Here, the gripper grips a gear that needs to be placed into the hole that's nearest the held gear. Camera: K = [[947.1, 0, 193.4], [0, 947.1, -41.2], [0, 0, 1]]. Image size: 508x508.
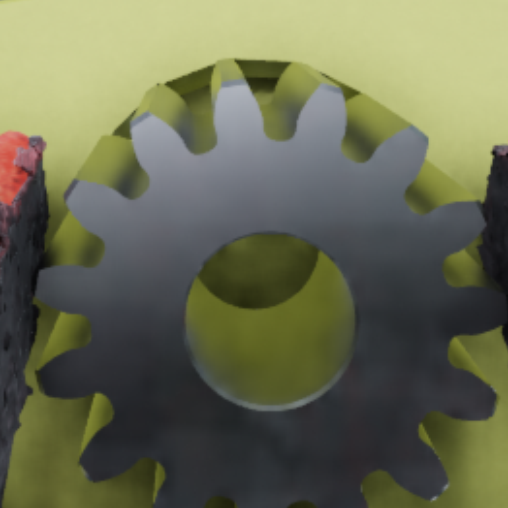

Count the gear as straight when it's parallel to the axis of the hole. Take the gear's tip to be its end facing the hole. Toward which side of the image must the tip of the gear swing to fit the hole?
Right
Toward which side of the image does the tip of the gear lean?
Left
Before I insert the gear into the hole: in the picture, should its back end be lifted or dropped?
Lifted
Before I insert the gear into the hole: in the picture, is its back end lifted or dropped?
Dropped
